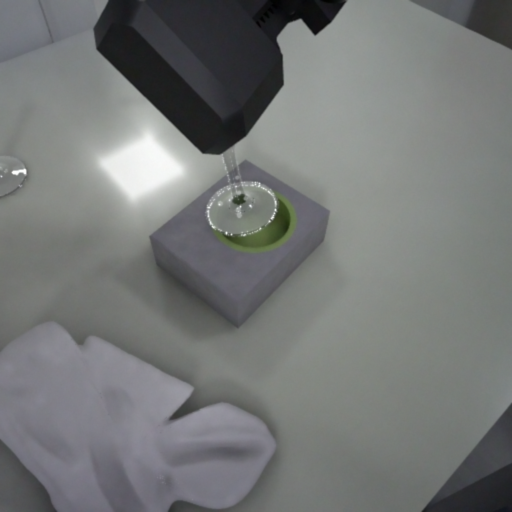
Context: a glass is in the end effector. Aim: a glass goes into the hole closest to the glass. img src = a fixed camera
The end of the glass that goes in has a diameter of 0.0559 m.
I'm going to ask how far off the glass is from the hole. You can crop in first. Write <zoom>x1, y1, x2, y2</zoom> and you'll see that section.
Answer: <zoom>140, 100, 320, 280</zoom>
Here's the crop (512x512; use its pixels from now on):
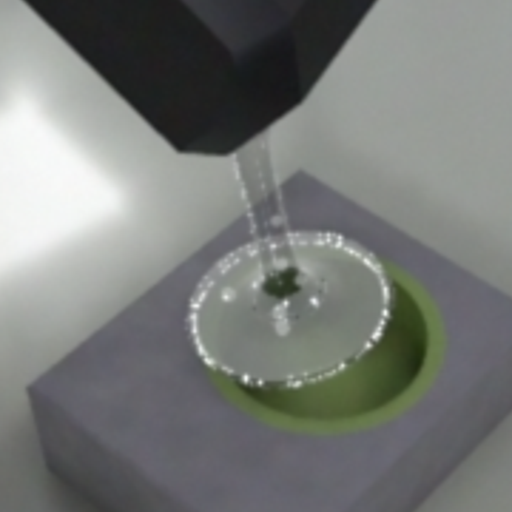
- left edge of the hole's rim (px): (216, 334)
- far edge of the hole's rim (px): (322, 257)
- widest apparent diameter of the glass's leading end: 209 px
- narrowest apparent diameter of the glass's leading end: 146 px
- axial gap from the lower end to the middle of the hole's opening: 5.6 mm
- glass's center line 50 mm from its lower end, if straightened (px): (289, 172)
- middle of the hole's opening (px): (322, 335)
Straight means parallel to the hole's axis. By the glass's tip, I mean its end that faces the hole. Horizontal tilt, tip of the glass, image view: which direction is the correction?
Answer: Left
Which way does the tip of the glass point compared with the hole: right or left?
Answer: Right
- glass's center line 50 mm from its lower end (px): (255, 164)
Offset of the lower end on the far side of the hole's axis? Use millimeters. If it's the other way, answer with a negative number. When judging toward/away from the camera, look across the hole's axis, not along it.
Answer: 3.2
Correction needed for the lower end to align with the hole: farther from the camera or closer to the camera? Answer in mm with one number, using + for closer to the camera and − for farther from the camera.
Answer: 3.2
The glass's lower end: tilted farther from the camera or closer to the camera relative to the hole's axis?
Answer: closer
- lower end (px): (289, 311)
